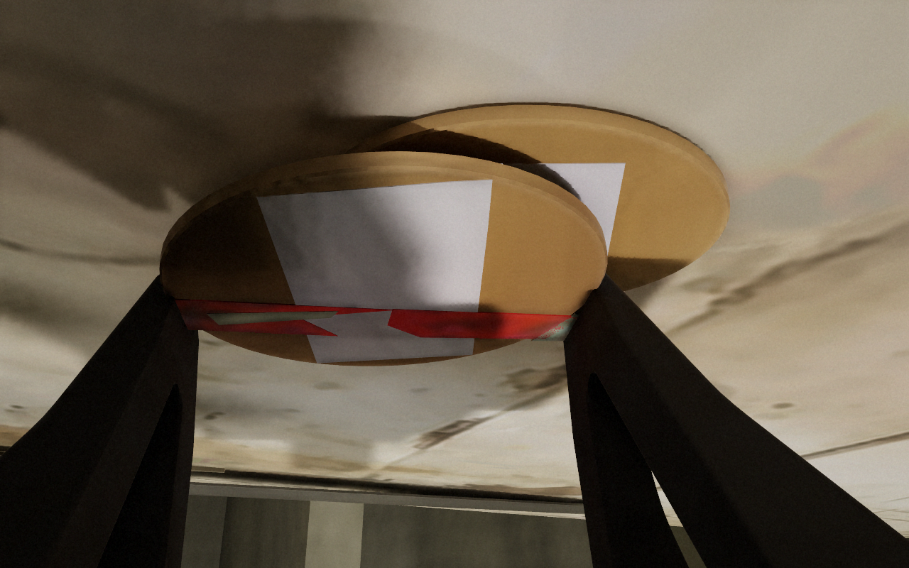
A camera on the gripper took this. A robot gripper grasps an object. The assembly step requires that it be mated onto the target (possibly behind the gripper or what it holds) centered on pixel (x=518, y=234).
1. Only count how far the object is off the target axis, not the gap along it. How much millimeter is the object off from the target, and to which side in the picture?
17 mm to the left
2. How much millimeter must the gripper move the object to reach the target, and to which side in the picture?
17 mm to the right
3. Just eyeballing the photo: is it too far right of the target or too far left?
It's too far left.
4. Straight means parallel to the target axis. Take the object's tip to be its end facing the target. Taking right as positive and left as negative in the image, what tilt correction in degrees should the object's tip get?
5.1°
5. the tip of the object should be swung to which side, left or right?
right
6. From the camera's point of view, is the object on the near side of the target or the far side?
The near side.
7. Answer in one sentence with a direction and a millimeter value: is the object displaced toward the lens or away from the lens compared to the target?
It is displaced 4 mm toward the lens.
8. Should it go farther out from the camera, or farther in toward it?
Farther out from the camera, 4 mm.
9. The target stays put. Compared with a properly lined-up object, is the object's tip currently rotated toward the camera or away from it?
The tip is rotated 3.6° away from the camera.
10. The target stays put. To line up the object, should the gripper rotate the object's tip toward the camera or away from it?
Rotate the tip 3.6° toward the camera.
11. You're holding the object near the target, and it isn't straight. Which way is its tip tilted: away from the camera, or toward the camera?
away
